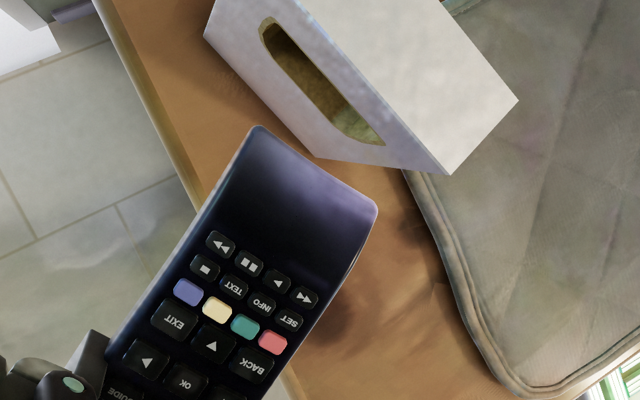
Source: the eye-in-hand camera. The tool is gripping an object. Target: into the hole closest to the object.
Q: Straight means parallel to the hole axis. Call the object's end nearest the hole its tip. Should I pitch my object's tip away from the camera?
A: Yes.

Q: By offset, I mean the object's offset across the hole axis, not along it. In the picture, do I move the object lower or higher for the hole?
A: Move it higher in the picture.

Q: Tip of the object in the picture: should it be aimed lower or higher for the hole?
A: lower

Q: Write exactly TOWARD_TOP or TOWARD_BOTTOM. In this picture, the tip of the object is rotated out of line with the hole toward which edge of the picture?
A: TOWARD_TOP

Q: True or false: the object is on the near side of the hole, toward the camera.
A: True

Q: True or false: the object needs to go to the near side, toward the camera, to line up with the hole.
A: False

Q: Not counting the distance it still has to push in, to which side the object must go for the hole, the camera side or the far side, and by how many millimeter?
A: To the far side, 1.9 mm.
